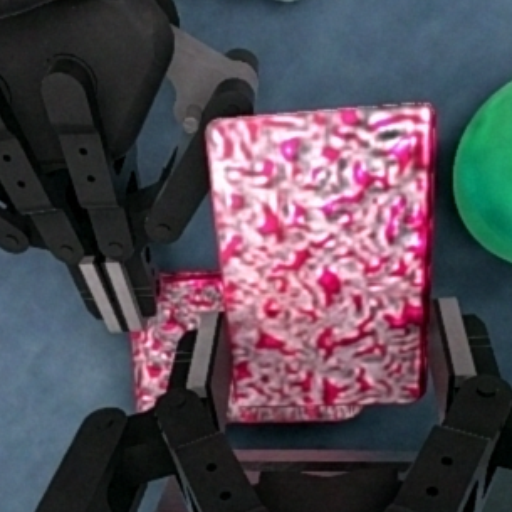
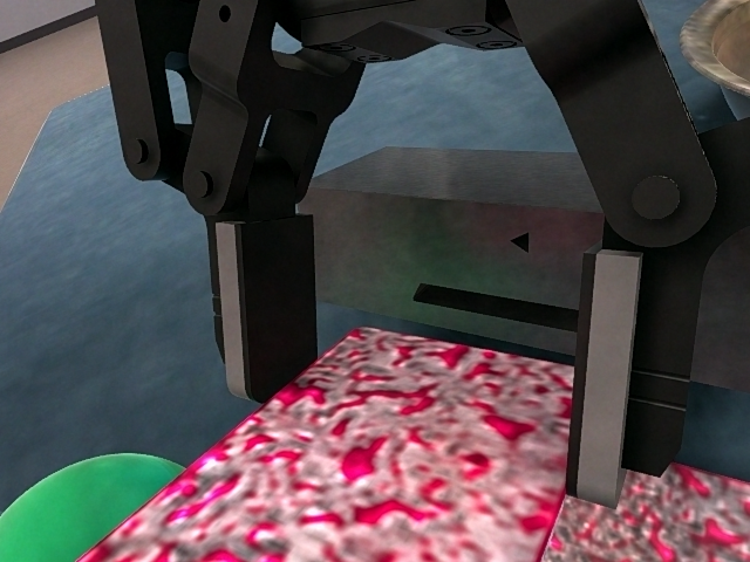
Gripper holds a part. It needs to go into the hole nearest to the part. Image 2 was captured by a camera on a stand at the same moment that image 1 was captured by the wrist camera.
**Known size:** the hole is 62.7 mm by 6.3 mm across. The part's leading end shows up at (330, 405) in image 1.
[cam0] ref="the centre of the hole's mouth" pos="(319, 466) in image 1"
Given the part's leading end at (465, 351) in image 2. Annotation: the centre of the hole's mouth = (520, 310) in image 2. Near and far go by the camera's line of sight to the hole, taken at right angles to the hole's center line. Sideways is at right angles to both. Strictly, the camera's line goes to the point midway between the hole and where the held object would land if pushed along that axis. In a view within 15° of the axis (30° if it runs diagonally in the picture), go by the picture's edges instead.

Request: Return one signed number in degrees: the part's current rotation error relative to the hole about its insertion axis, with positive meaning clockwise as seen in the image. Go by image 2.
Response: -2

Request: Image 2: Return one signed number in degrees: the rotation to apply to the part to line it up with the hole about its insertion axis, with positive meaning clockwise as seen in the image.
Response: 2

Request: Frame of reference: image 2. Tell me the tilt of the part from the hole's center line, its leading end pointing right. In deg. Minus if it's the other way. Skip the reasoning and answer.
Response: 0

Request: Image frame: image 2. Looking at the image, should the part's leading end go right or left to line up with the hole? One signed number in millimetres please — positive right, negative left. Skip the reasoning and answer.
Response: 4.6

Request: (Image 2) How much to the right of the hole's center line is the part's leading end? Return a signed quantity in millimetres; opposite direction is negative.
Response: -4.6

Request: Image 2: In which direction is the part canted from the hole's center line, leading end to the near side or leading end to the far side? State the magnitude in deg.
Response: far side, 1°

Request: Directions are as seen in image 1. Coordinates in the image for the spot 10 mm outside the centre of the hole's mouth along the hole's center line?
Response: (318, 442)

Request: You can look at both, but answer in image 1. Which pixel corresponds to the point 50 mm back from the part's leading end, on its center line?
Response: (324, 255)

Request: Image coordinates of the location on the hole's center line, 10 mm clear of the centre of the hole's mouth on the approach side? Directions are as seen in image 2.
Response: (507, 329)

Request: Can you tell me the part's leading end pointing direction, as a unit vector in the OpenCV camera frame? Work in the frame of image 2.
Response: [0.52, -0.39, 0.76]

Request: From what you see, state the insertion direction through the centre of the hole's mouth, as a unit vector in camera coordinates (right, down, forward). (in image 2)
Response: [0.52, -0.40, 0.75]

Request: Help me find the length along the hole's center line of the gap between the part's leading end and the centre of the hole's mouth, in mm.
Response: 25.2 mm

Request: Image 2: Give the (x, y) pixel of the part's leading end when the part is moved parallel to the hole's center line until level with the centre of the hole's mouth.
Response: (503, 303)

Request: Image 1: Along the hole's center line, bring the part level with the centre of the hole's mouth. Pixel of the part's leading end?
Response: (332, 468)

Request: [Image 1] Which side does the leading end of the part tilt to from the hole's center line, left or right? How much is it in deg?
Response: 0°
